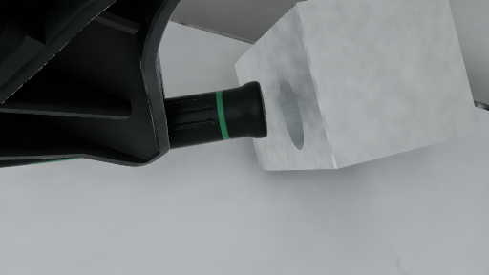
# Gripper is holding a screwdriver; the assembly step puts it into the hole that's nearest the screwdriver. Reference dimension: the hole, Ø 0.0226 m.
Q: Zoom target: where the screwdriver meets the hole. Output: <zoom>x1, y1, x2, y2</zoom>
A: <zoom>160, 30, 360, 230</zoom>
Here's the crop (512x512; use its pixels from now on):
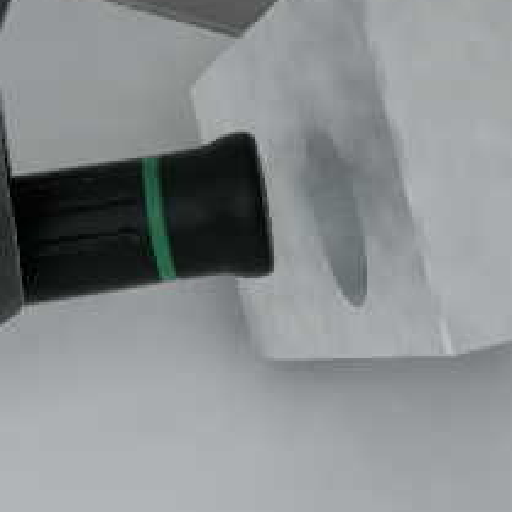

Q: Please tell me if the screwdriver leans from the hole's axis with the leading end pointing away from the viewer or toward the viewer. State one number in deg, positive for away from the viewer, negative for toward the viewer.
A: -13.4

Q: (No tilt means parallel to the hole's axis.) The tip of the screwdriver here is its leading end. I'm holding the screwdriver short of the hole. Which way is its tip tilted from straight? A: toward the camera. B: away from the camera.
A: A

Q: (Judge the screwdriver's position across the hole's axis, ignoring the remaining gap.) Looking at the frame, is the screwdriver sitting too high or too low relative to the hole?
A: Too high

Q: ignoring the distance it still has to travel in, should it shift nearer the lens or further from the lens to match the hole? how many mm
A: nearer the lens, 10.4 mm

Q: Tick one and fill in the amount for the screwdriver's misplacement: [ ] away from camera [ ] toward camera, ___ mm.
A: Away from camera, 10.4 mm

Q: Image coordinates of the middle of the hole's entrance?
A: (336, 216)

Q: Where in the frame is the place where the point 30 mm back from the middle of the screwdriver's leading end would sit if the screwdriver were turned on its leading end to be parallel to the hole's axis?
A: (33, 257)

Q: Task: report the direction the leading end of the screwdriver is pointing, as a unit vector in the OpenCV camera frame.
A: [0.99, -0.15, -0.07]

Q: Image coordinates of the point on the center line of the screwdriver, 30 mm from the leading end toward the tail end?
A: (32, 239)

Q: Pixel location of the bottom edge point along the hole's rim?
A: (358, 307)

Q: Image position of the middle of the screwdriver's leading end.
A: (267, 201)

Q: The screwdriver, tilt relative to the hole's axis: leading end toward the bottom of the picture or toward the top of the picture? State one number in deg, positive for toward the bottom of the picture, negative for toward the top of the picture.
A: 4.5

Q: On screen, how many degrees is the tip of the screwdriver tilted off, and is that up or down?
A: 4.5°, down

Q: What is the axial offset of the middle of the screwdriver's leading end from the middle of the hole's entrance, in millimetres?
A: 5.6 mm

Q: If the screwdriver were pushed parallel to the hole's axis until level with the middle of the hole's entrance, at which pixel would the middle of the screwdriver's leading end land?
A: (310, 191)
